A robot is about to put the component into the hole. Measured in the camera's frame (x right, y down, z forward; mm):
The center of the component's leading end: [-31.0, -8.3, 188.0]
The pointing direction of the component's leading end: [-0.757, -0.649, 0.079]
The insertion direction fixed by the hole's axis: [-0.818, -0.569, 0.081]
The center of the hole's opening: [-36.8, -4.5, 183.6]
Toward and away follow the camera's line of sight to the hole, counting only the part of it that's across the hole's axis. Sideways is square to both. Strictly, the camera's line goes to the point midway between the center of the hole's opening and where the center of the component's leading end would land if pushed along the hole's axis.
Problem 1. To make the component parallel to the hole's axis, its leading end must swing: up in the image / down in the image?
Down
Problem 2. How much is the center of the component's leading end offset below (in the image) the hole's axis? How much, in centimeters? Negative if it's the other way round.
-0.68
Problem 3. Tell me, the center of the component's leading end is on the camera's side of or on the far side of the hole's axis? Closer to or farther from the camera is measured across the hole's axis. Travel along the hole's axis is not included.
Far side
